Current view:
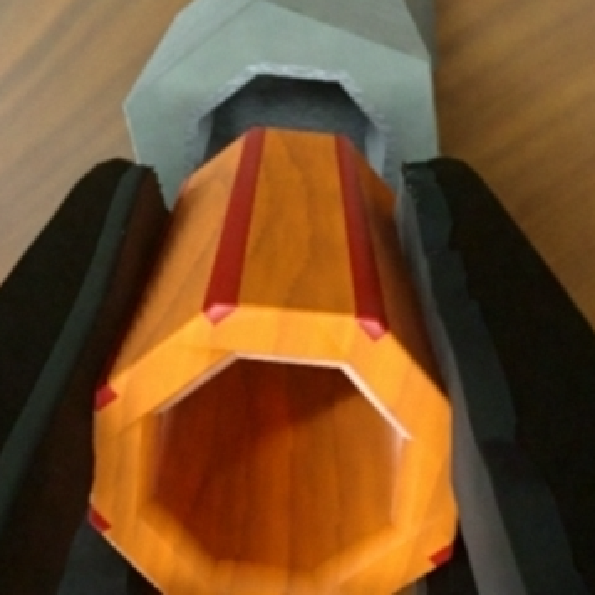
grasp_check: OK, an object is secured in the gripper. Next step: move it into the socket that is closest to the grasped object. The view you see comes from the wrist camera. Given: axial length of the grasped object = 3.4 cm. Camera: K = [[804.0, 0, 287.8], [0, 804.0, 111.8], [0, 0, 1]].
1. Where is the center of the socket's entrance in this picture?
[288, 165]
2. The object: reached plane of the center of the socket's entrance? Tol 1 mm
no
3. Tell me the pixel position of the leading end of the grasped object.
[288, 234]
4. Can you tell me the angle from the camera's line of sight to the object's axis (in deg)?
24°
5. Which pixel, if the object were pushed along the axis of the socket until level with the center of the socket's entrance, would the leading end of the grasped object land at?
[292, 150]
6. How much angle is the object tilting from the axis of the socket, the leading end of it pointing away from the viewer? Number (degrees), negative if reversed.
6
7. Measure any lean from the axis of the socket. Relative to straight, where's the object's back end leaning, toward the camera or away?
It's leaning toward the camera.
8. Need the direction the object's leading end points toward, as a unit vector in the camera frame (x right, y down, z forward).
[0.02, -0.26, 0.97]
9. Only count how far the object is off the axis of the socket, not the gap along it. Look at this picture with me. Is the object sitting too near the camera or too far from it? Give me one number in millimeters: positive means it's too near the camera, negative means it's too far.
+1.9 mm
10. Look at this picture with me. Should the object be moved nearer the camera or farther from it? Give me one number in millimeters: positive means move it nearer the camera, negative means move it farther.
-1.9 mm
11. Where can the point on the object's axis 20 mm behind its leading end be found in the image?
[283, 345]
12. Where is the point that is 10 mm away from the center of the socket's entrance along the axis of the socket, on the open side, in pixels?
[286, 203]
